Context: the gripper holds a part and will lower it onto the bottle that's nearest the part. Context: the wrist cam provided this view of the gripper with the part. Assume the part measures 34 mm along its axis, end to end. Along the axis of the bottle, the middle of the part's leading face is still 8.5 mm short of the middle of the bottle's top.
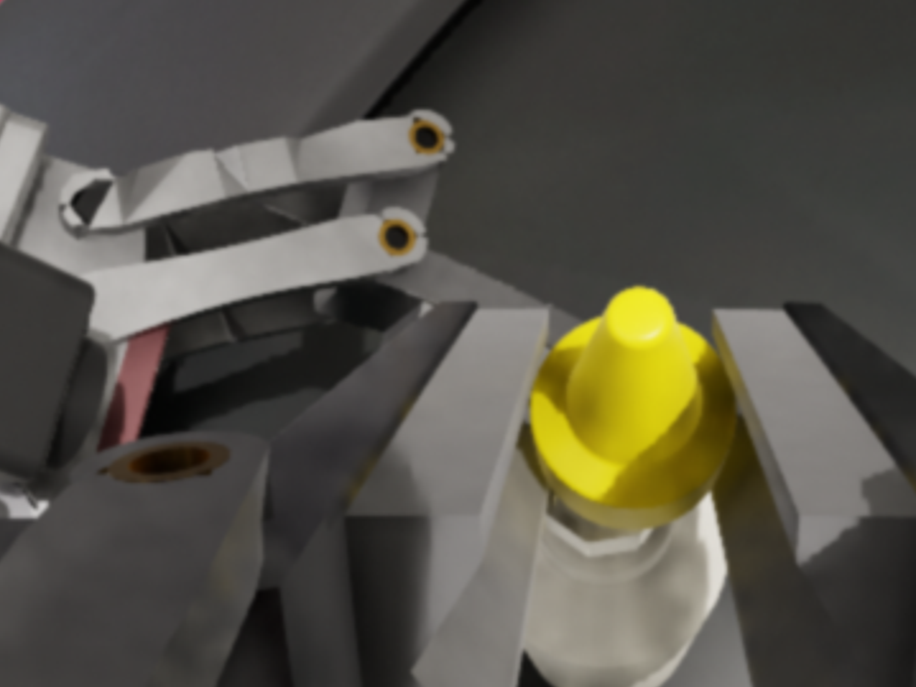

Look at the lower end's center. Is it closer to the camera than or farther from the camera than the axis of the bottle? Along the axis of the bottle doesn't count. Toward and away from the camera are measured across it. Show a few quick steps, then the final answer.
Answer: Lower end at (631, 438), bottle at (603, 475)
Gap along the axis ≈ 8.5 mm
Pushed straight on, it lands at (629, 460)
Its miss has a component of 16.2 px farther from the camera
Scale that way ≈ 8.6 px/mm
Offset = 16.2 / 8.6 = 1.9 mm
=> Farther

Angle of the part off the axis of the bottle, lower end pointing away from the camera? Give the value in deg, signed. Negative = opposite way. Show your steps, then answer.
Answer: If it were straight, the part would be seen about 17° from end-on
It's seen about 16° from end-on
Its rear end leans 17 - 16 = 1° closer to the camera, so its lower end points farther from the camera
=> 1
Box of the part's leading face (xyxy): [536, 350, 725, 531]
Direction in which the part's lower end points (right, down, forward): [-0.01, 0.17, 0.99]
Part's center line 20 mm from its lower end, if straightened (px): (635, 374)
